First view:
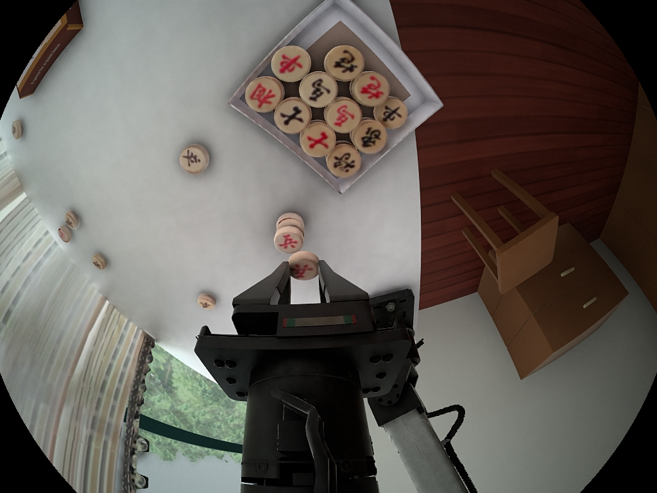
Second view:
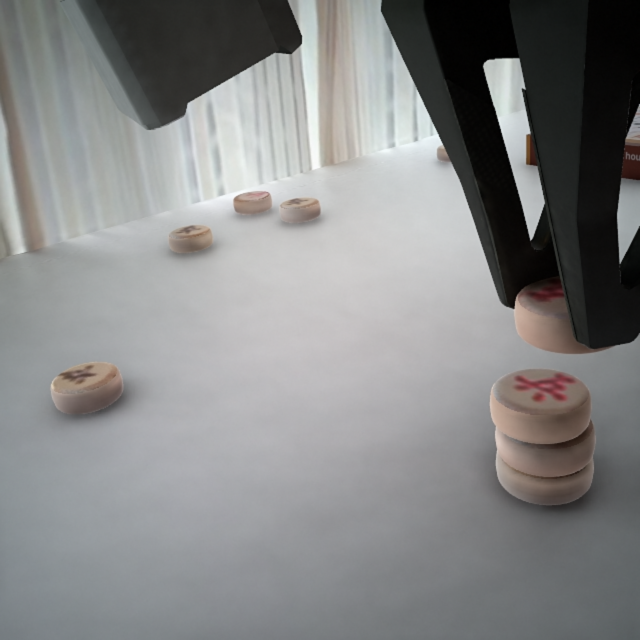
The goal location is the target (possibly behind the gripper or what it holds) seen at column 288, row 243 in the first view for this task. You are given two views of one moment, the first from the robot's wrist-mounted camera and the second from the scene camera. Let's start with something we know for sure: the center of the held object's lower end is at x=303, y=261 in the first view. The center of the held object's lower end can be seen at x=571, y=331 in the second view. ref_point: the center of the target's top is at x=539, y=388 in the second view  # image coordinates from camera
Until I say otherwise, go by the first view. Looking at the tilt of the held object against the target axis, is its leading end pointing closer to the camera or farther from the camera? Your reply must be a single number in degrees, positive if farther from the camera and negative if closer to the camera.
-1
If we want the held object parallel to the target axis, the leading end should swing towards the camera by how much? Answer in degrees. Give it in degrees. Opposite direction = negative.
-1
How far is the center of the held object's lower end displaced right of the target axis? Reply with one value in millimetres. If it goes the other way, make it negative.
13.5
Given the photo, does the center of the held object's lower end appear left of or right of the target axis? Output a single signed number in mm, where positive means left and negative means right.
-13.5
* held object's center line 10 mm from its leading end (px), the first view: x=303, y=270
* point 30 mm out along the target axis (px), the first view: x=287, y=267
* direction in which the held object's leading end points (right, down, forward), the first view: [-0.08, -0.66, 0.75]
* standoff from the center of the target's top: 22.9 mm
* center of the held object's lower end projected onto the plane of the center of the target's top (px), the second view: x=569, y=412
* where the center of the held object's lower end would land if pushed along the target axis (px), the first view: x=303, y=244
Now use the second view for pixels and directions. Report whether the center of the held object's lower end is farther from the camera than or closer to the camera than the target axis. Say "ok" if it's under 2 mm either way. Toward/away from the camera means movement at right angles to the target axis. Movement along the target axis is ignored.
closer
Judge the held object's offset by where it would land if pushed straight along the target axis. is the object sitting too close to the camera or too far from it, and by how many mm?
too close to the camera, 11.2 mm
